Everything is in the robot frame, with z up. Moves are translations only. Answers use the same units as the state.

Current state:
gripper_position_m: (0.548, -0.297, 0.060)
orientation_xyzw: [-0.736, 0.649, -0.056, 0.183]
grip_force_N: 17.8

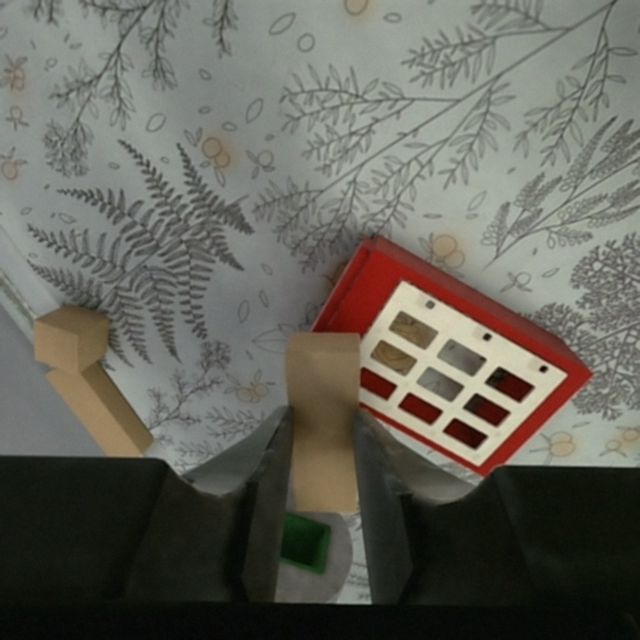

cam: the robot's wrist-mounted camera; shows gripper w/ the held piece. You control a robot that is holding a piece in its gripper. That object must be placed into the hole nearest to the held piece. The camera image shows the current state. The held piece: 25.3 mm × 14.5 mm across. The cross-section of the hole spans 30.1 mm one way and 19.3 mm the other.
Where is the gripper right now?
(0.548, -0.297, 0.060)
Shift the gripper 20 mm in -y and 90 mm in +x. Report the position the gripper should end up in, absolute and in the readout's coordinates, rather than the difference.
(0.638, -0.317, 0.060)
